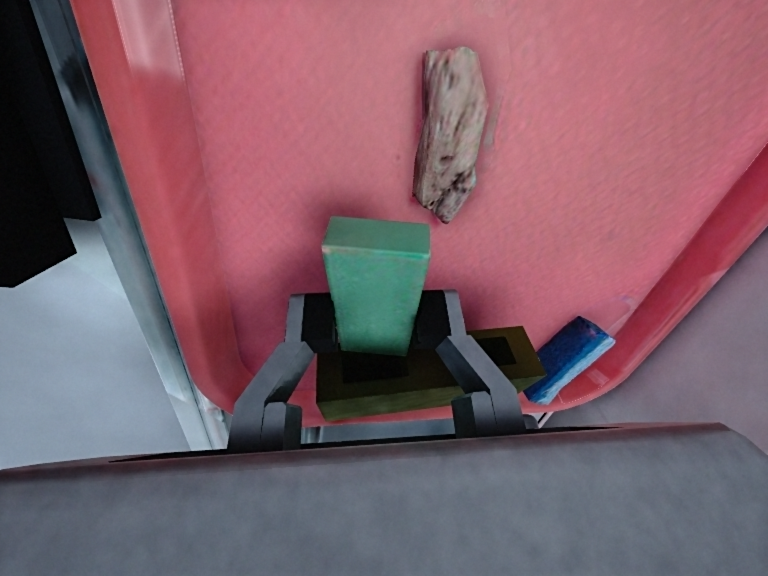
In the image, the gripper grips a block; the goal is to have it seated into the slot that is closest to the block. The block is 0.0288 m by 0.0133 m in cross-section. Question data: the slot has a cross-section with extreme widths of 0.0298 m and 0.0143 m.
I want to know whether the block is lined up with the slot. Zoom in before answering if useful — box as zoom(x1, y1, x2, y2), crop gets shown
zoom(260, 180, 500, 420)
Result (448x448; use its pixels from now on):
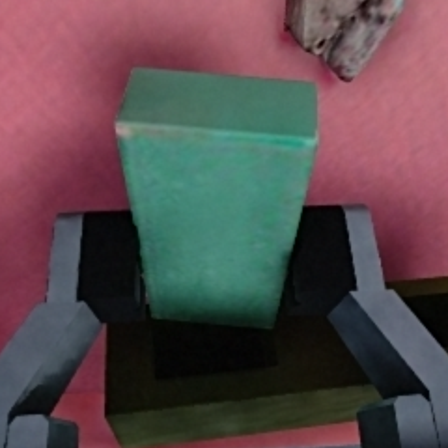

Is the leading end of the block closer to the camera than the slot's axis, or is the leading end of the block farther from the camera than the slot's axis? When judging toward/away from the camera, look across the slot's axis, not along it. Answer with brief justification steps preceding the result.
Leading end at (214, 299), slot at (212, 343)
Gap along the axis ≈ 6.6 mm
Pushed straight in, it lands at (213, 311)
Its miss has a component of 32.2 px farther from the camera
Scale that way ≈ 3.83 px/mm
Offset = 32.2 / 3.83 = 8.4 mm
Answer: Farther

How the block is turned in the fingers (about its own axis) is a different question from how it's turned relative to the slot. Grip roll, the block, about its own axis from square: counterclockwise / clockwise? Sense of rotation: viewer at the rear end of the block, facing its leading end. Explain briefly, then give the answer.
Across its leading end, its midline runs from (155, 294) to (274, 305)
Square in the fingers, that would run from (154, 302) to (273, 297)
So it's rolled about 8° clockwise
Answer: Clockwise

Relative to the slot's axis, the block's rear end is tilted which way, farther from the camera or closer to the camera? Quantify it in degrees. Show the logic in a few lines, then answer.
If it were straight, the block would be seen about 26° from end-on
It's seen about 27° from end-on
Its rear end leans 27 - 26 = 1° farther from the camera, so its leading end points closer to the camera
Answer: 1° farther

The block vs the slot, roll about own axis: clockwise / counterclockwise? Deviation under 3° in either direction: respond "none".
Clockwise

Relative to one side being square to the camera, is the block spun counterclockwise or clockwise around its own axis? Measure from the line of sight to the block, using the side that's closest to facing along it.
Clockwise

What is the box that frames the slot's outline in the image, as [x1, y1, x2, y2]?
[149, 310, 278, 380]

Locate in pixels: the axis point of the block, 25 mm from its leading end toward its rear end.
(216, 241)

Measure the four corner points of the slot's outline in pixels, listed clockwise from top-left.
(149, 322), (268, 310), (278, 365), (151, 380)

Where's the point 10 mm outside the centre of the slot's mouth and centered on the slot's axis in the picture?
(214, 326)

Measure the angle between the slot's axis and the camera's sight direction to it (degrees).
21

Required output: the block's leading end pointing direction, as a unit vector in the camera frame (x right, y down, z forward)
[-0.04, 0.62, 0.78]
